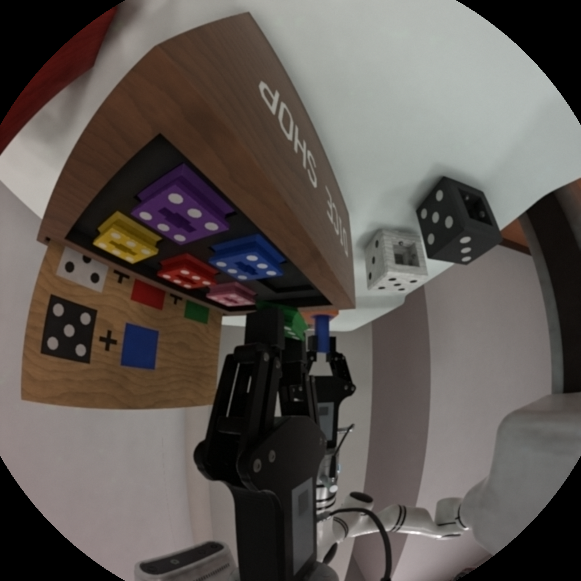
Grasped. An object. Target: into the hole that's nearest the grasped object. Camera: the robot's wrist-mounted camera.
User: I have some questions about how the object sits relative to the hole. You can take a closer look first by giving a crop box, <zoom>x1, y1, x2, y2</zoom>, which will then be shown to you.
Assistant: <zoom>220, 240, 330, 350</zoom>
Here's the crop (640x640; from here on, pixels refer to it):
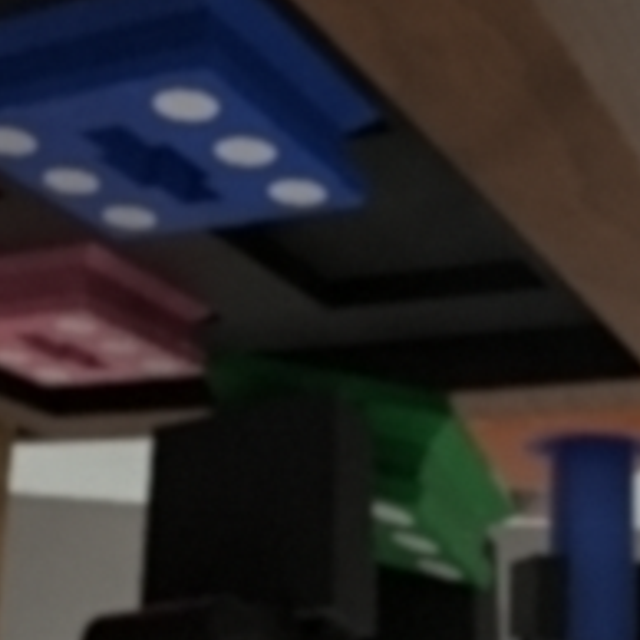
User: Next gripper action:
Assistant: Swing the object's back end 16° right and 5° away from the camera, pivoting on its leading end. Turn it 5° counterclockwise, as seen from its back end. Shift the object 4.3 mm away from the camera. Then slide it straight in.
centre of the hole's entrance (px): (385, 259)
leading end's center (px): (374, 420)
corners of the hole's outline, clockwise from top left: (201, 228), (459, 193), (554, 288), (327, 310)
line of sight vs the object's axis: 73°
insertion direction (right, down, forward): [0.04, -0.95, 0.32]
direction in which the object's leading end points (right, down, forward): [0.32, -0.87, 0.38]
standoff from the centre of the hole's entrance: 18.5 mm
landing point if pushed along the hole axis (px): (383, 245)
